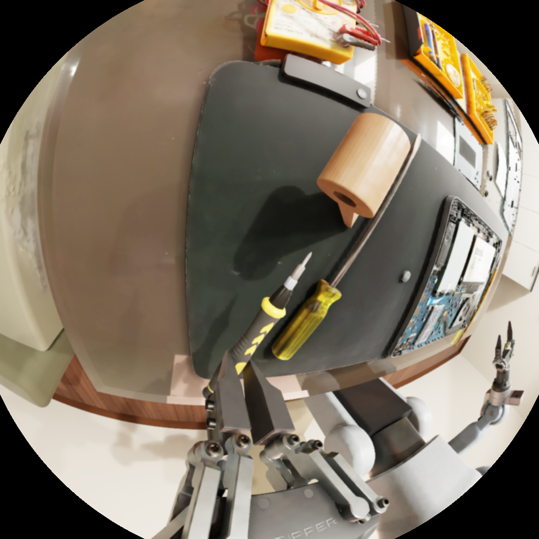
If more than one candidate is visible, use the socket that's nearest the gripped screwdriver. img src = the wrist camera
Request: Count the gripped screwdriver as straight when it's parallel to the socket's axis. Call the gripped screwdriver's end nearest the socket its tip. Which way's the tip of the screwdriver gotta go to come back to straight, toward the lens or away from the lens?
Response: Away
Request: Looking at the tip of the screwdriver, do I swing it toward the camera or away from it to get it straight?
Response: Away
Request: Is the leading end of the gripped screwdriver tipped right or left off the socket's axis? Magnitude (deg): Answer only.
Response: Right, 1 degree
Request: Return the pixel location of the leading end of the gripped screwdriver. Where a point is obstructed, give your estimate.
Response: (311, 252)
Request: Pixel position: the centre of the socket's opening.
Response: (344, 199)
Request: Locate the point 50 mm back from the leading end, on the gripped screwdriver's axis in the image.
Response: (260, 325)
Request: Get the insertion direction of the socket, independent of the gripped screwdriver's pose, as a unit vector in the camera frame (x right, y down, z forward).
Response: [0.52, -0.82, -0.24]
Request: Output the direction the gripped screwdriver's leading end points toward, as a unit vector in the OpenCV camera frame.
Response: [0.52, -0.81, -0.26]
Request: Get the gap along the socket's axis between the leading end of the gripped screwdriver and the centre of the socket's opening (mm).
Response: 31.4 mm
